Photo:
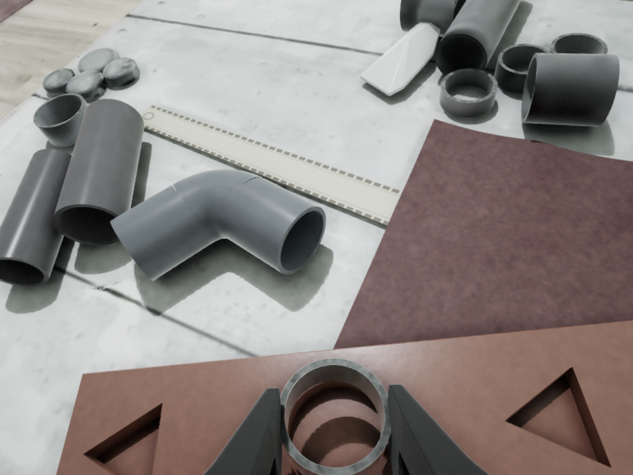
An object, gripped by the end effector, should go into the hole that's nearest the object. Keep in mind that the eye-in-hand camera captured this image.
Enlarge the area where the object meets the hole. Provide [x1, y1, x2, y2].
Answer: [230, 265, 440, 475]
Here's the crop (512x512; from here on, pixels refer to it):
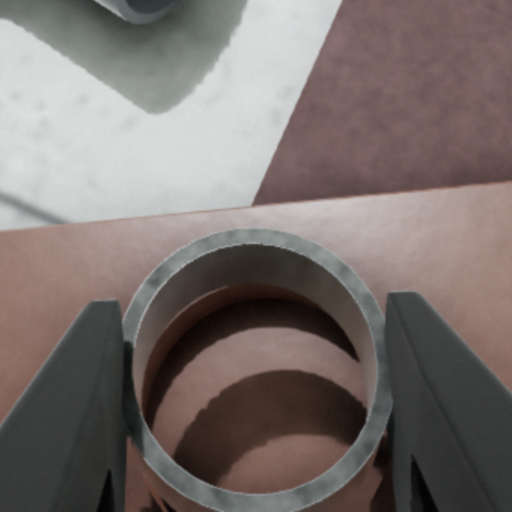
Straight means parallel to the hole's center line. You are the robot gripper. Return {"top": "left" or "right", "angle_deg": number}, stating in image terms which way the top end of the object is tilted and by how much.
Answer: {"top": "right", "angle_deg": 6}
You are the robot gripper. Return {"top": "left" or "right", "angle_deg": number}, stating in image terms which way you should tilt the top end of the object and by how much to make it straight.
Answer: {"top": "left", "angle_deg": 6}
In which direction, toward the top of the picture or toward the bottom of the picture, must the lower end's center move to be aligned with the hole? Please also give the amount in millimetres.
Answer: Down, 0.2 mm
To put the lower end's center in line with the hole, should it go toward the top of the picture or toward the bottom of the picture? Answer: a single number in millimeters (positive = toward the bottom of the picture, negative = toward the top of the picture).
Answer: 0.2
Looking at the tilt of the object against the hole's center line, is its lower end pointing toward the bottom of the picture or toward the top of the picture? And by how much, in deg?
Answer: Down, 4°
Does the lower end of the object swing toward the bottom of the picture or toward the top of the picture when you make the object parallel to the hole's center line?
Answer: Up
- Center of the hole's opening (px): [261, 412]
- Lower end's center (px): [254, 393]
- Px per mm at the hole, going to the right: 8.9
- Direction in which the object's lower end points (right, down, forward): [0.03, 0.63, 0.77]
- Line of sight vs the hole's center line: 12°
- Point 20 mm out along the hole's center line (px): [240, 369]
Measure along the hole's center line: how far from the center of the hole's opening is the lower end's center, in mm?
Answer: Unclear when looking along the axis: probably 6 to 20 mm. A side view would settle it.
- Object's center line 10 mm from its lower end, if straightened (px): [243, 371]
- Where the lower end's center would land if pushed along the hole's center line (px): [262, 410]
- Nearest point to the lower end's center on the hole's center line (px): [253, 395]
